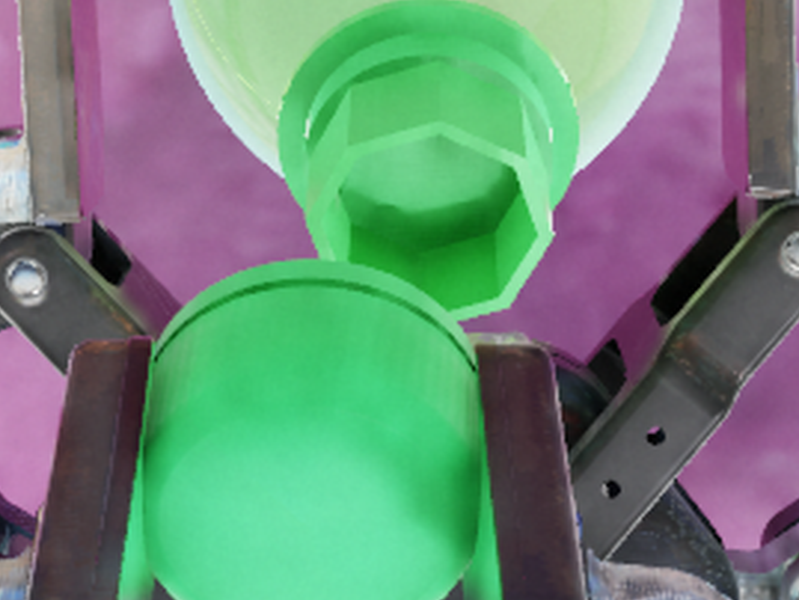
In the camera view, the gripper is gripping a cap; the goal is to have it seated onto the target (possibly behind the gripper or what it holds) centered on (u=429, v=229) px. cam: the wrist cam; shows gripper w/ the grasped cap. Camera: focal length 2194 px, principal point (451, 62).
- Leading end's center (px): (315, 399)
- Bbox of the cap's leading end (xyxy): [145, 258, 485, 529]
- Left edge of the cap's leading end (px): (144, 395)
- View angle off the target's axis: 32°
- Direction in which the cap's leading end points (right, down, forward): [-0.02, -0.49, 0.87]
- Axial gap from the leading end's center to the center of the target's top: 28.7 mm
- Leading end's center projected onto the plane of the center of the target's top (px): (326, 223)
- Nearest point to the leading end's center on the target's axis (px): (431, 405)
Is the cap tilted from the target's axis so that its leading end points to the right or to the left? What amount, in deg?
0°
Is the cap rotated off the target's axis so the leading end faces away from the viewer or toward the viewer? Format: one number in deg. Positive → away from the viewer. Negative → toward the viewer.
-1
